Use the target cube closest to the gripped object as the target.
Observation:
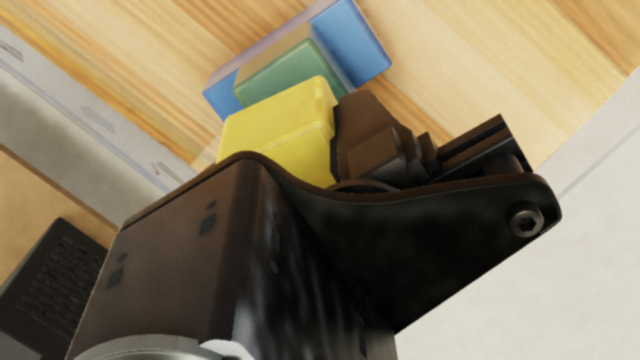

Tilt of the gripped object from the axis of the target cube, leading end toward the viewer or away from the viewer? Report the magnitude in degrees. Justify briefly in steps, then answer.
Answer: If it were straight, the gripped object would be seen about 19° from end-on
It's seen about 27° from end-on
Its tail end leans 27 - 19 = 8° away from the viewer, so its leading end points toward the viewer
Final answer: Toward, 8 degrees

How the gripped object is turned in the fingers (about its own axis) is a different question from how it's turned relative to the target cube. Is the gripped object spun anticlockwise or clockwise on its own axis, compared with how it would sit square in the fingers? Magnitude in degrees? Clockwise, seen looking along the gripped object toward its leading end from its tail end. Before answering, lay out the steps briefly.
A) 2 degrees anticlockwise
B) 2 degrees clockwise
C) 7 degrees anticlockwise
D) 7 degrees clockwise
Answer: Across its leading end, its midline runs from (249, 162) to (347, 119)
Square in the fingers, that would run from (252, 167) to (344, 113)
So it's rolled about 7° clockwise
Final answer: D

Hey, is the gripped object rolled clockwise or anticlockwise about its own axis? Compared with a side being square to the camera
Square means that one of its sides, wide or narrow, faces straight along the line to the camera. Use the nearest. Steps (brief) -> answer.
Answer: Across its leading end, its midline runs from (249, 162) to (347, 119)
Square to the camera, that would run from (242, 140) to (352, 142)
So it's rolled about 28° anticlockwise
Final answer: Anticlockwise

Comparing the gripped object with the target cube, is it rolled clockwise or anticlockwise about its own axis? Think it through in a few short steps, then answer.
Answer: Across its leading end, its midline runs from (249, 162) to (347, 119)
Matched to the target cube, that would run from (253, 168) to (343, 112)
So it's rolled about 8° clockwise
Final answer: Clockwise

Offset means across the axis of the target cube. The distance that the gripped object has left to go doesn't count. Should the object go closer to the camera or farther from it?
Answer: Closer

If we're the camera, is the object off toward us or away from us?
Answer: away from us
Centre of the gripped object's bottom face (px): (297, 141)
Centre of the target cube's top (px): (298, 104)
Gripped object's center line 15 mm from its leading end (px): (297, 167)
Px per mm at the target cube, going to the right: 3.3
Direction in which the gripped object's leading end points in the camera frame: [-0.02, -0.50, 0.87]
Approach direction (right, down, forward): [-0.02, -0.38, 0.93]
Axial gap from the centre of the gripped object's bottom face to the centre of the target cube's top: 27.3 mm
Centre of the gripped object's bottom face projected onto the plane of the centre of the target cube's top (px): (297, 112)
